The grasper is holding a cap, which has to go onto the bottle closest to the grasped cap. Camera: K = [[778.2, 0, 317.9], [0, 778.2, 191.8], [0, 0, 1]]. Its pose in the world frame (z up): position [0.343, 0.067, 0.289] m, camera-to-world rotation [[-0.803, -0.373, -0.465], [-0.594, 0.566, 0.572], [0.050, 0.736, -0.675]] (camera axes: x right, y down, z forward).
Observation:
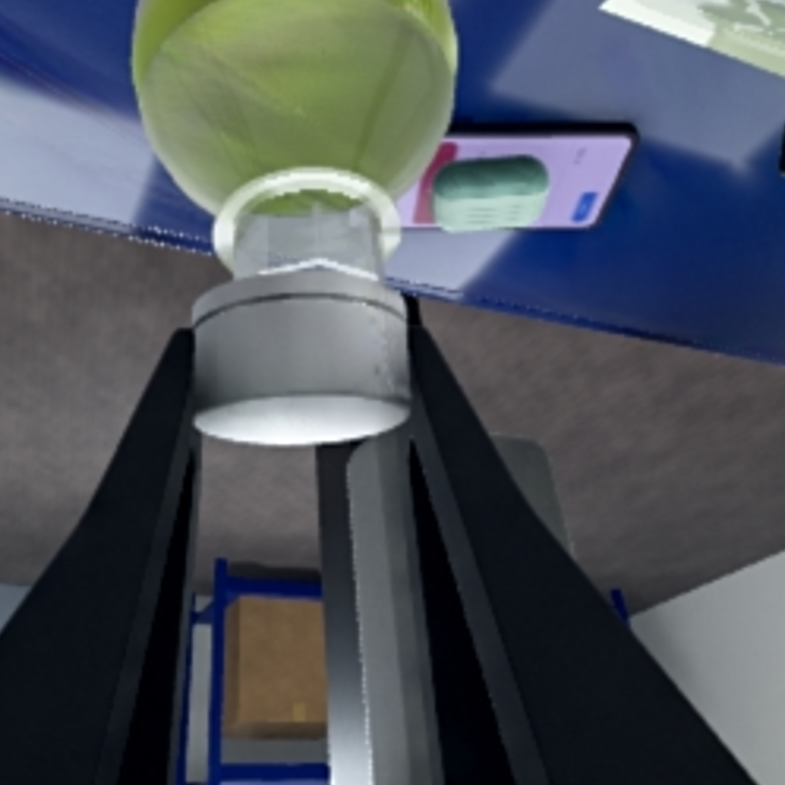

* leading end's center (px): (299, 312)
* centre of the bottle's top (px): (311, 306)
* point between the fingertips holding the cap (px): (300, 347)
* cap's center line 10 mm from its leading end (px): (301, 379)
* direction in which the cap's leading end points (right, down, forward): [-0.04, -0.88, 0.48]
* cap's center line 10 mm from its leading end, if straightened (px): (301, 373)
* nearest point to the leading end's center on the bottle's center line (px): (313, 337)
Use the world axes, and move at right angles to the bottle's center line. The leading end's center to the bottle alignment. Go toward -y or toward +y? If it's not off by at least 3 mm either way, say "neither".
+y
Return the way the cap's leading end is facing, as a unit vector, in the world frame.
[0.14, -0.19, -0.97]
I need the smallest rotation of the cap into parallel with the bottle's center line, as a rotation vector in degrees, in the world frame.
[11, 8, 0]
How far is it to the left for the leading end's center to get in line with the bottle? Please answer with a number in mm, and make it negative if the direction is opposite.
-1.9
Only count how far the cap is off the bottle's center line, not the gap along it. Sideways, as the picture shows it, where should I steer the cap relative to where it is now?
Further right
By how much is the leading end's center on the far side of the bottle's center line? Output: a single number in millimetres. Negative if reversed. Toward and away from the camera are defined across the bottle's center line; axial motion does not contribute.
-6.9
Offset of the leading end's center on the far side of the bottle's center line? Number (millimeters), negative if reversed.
-6.9
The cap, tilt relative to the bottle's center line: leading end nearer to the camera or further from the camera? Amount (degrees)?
13.7 deg nearer
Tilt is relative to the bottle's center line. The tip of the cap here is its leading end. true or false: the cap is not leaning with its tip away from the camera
true
